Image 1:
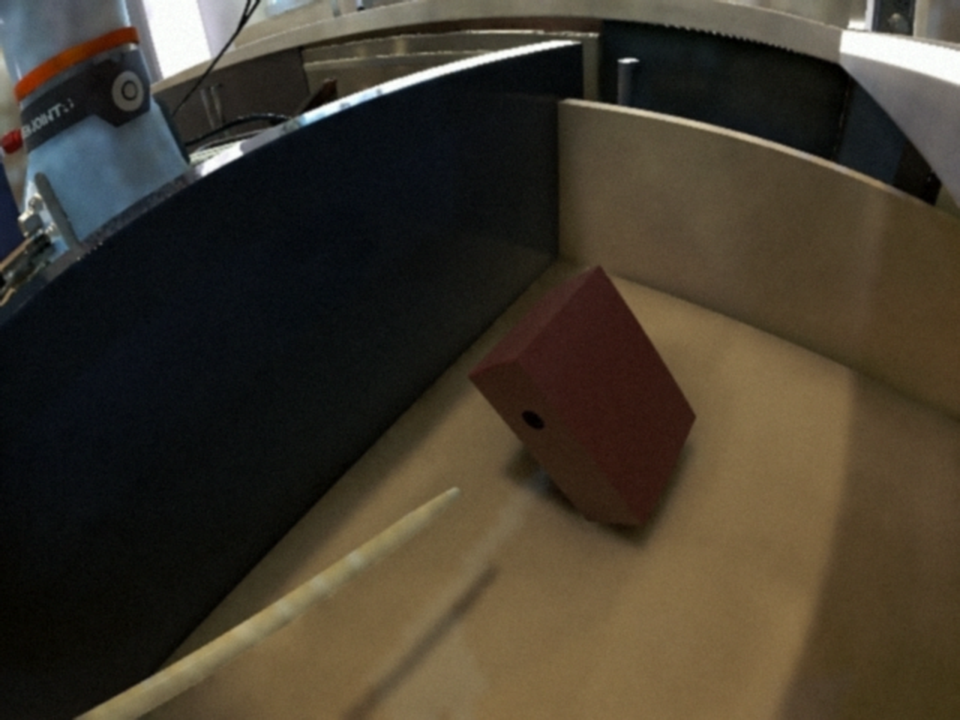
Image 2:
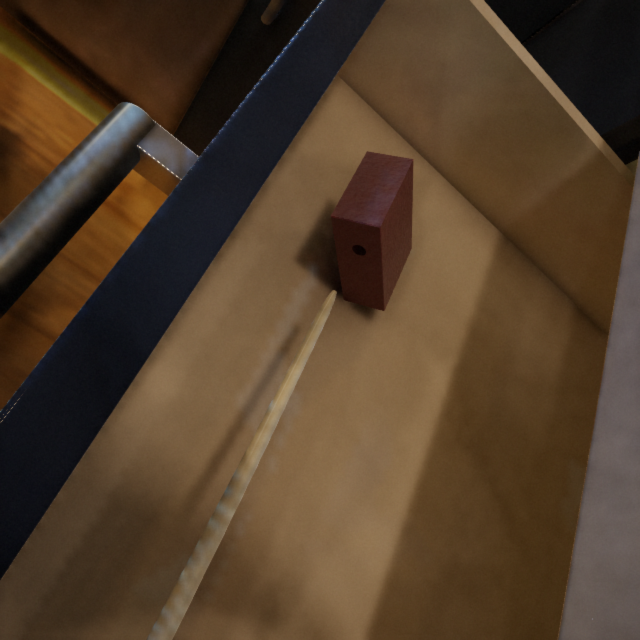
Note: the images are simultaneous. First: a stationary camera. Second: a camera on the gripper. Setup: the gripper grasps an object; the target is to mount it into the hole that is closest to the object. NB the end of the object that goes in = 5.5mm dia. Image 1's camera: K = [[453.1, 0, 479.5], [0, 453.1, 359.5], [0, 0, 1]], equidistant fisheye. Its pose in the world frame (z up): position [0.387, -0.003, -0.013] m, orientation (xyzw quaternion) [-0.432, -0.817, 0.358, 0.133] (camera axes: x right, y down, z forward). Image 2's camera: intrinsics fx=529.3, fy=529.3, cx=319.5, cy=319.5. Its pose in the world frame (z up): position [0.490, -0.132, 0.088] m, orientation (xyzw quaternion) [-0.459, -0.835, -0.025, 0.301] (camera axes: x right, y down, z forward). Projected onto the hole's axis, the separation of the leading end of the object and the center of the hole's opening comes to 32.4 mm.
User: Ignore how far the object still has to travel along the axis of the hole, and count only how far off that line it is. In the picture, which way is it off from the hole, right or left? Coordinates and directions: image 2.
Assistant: left

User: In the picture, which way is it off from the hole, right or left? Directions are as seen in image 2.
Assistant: left

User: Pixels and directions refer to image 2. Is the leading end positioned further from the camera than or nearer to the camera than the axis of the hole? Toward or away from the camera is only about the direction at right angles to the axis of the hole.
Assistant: nearer

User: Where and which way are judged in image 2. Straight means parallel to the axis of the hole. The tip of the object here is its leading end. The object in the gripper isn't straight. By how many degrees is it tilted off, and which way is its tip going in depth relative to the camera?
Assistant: 16°, tip away from the camera

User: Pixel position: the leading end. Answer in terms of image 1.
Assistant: (458, 490)

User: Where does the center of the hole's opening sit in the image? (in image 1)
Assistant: (533, 420)

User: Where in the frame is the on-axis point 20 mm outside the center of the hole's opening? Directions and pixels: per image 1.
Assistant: (495, 468)

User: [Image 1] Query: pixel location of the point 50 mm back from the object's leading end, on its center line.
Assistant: (303, 599)

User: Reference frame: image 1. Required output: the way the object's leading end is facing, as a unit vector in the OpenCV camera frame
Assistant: [0.67, -0.37, 0.64]

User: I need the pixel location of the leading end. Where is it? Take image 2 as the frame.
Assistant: (334, 291)

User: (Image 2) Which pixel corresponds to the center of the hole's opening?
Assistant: (359, 250)

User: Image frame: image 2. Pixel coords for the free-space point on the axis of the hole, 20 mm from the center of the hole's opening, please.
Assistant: (345, 278)

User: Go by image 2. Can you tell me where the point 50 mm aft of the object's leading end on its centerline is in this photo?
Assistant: (299, 360)

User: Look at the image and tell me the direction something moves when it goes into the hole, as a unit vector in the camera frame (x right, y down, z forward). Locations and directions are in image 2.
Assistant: [0.40, -0.78, 0.48]

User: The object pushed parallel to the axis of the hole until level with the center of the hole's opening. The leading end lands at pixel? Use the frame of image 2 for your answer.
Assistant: (358, 244)

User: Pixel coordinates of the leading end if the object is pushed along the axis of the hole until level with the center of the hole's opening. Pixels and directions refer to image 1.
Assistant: (524, 410)

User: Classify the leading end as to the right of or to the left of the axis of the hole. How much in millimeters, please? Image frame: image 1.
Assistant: left, 3.9 mm

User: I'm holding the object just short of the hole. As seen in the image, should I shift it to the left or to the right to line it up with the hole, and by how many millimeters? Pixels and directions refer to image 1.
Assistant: To the right, 3.9 mm
